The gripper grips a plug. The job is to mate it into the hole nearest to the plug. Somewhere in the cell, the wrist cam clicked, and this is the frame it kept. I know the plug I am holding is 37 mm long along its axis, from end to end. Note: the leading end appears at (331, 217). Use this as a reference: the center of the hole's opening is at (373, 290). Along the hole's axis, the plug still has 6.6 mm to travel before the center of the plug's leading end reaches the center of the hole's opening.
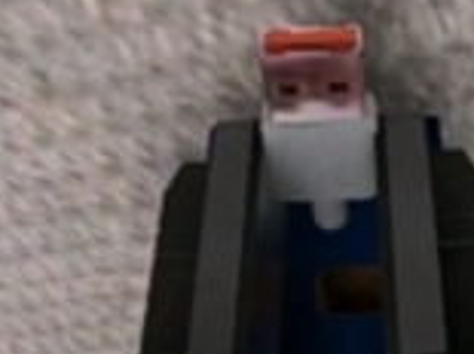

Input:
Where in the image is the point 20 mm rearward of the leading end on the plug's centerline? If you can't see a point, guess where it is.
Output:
(320, 131)
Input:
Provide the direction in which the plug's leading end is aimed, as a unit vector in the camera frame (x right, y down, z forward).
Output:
[0.06, 0.70, 0.71]
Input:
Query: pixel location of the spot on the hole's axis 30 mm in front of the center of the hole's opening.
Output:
(368, 169)
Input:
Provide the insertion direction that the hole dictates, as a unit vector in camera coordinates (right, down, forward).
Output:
[0.05, 0.70, 0.71]
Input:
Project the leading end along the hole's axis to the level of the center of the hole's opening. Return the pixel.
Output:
(333, 240)
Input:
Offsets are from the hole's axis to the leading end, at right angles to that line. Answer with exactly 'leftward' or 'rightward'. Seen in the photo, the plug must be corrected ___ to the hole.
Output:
rightward
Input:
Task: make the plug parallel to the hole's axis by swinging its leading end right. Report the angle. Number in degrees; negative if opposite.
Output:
-1
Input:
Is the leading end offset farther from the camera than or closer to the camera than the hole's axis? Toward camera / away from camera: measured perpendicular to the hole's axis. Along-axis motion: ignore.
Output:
Farther
